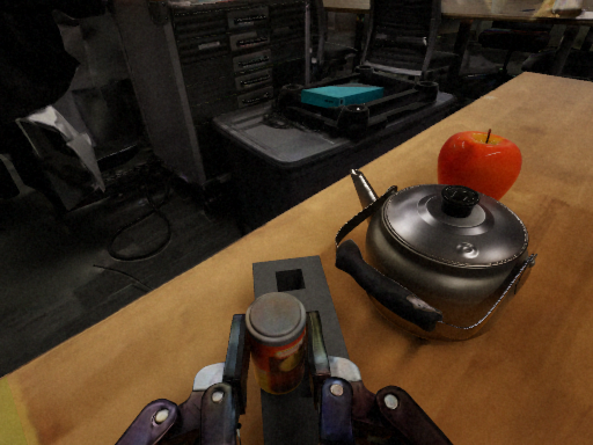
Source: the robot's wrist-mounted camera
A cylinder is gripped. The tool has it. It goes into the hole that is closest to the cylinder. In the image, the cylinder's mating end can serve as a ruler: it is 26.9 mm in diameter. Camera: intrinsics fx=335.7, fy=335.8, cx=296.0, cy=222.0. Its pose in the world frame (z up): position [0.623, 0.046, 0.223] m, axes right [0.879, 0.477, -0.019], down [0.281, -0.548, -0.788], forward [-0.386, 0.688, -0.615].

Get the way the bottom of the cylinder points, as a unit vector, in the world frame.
[-0.02, 0.01, -1.00]

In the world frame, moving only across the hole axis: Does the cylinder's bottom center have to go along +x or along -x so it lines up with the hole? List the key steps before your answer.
Move right ≈ 14.7 mm, along [0.85, 0.52, 0.00]
Move farther from the camera ≈ 0.6 mm, along [-0.52, 0.85, 0.00]
x: 14.7 × 0.85 + 0.6 × -0.52 = 12.2 mm
Answer: +x

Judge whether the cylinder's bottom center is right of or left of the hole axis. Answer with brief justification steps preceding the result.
Bottom at (279, 369), hole at (306, 372)
Gap along the axis ≈ 5.5 mm
Pushed straight in, it lands at (280, 375)
Its miss has a component of 26.9 px left
Scale that way ≈ 1.82 px/mm
Offset = 26.9 / 1.82 = 14.8 mm
Answer: left

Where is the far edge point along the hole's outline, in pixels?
(304, 349)

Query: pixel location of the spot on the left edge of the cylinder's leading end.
(254, 371)

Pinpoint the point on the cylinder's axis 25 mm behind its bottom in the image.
(277, 344)

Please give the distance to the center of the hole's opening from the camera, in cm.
20.2 cm

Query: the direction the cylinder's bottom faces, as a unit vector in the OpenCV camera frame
[0.00, 0.78, 0.63]

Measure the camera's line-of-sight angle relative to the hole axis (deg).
28

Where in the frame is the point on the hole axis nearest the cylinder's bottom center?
(306, 367)
